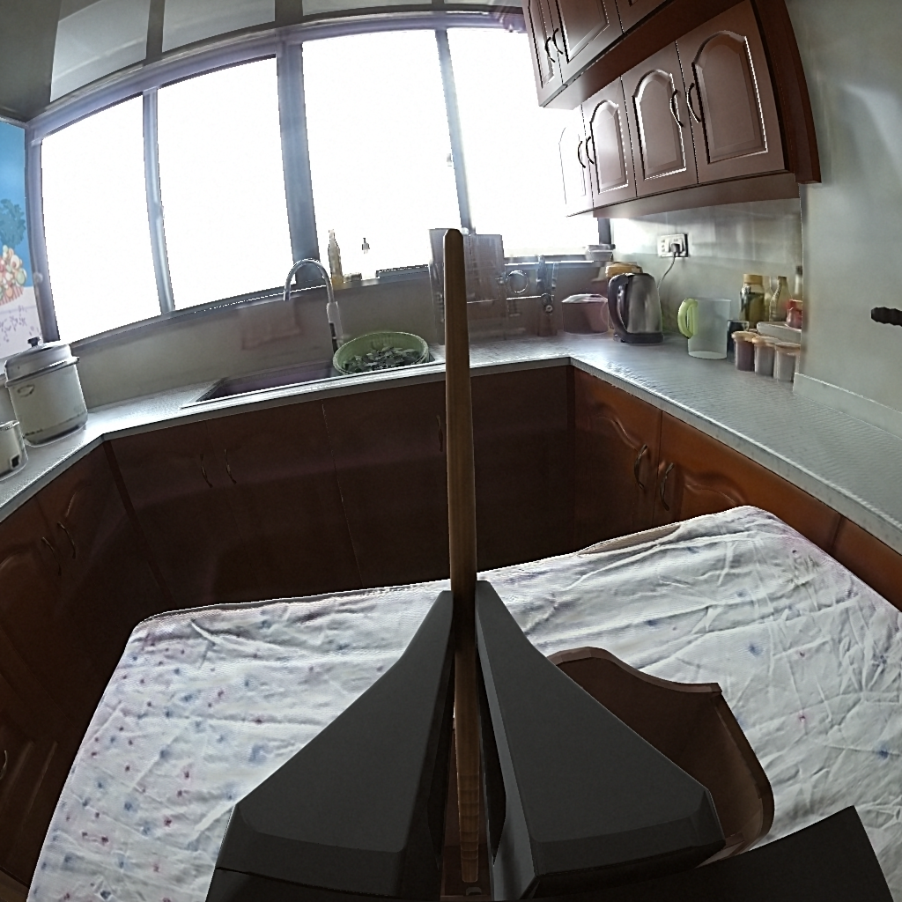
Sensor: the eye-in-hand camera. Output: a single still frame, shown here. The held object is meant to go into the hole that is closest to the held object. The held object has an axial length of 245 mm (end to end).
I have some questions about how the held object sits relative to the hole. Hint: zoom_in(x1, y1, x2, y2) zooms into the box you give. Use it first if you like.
zoom_in(420, 802, 520, 902)
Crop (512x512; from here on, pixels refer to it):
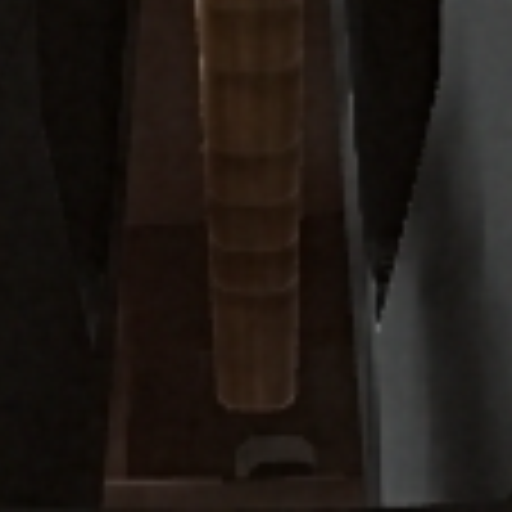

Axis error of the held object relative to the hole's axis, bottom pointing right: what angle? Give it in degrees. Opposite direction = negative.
-4

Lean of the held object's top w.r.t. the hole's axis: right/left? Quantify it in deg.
4° right

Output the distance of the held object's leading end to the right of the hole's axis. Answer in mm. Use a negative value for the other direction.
0.5

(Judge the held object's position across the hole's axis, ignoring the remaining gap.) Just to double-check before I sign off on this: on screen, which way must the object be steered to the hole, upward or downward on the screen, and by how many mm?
Downward, 1.6 mm

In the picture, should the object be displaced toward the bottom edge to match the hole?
Yes

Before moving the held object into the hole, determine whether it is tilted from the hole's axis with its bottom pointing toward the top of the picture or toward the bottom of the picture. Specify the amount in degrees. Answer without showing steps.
8° down

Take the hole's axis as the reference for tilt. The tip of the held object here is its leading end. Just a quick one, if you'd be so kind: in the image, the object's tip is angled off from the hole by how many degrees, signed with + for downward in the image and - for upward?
+8°

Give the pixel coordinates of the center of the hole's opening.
(275, 468)

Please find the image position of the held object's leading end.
(256, 381)

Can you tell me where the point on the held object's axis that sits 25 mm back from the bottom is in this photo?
(254, 279)

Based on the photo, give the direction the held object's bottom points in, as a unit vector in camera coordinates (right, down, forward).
[0.03, 0.97, 0.25]

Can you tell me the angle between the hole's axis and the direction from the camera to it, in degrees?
13

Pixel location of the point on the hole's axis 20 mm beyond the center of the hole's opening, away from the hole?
(262, 429)

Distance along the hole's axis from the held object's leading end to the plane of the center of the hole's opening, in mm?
Hard to tell from nearly end-on: about 24 to 52 mm. A look from the side would settle it.

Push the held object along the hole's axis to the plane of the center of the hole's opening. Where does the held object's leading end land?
(280, 455)

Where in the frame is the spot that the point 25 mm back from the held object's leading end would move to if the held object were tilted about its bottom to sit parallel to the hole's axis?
(234, 313)

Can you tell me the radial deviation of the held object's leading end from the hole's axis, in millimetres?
1.7
